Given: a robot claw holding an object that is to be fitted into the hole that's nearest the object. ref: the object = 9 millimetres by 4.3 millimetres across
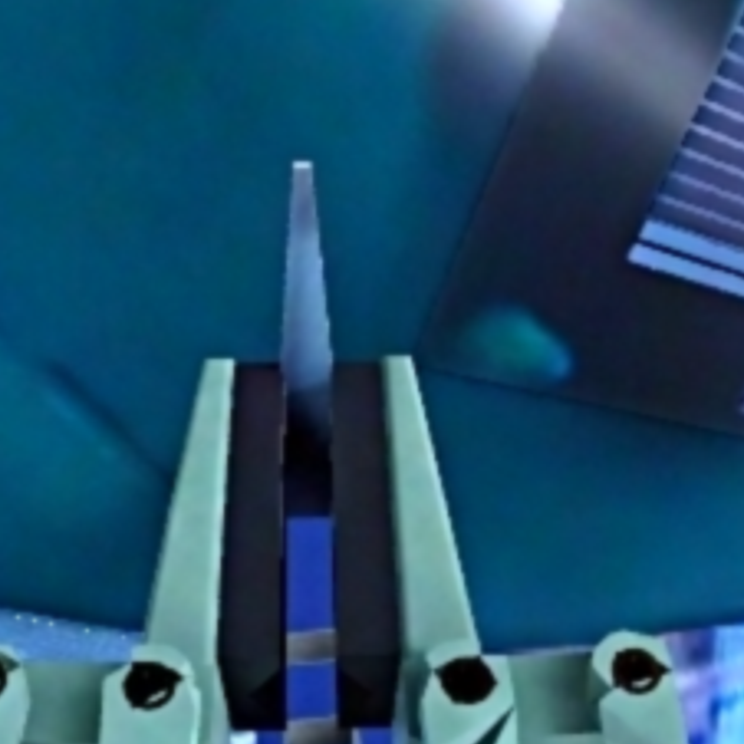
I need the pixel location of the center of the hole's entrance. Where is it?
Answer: (308,647)

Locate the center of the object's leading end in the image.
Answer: (310,510)

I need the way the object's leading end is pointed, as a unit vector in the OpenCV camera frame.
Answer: [-0.03, 0.79, 0.61]

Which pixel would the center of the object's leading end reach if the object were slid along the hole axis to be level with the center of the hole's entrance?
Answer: (318,653)

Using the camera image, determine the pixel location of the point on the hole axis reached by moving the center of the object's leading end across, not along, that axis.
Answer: (299,503)

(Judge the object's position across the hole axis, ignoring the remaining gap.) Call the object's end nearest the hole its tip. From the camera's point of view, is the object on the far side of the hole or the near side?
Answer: The near side

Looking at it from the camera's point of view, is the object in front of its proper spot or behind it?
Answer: front

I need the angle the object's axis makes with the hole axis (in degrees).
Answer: 0.7°
